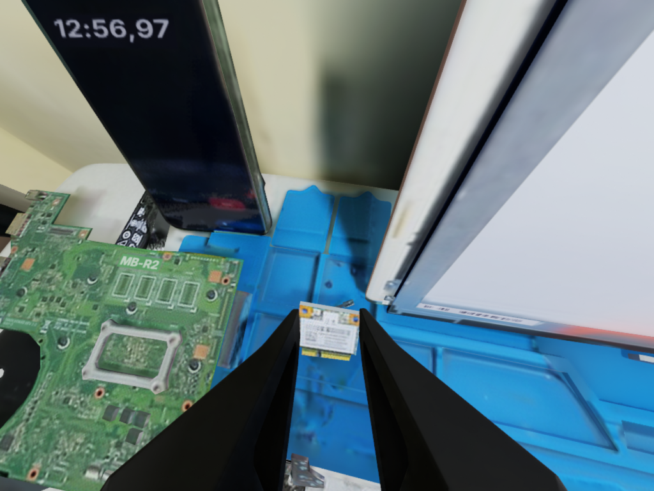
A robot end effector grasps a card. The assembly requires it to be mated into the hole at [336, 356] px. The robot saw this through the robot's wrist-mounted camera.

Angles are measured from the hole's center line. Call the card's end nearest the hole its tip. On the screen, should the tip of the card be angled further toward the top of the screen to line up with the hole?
No
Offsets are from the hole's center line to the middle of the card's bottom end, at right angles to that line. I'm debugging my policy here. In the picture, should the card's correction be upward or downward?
Downward
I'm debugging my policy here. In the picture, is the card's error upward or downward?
Upward
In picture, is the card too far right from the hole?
No
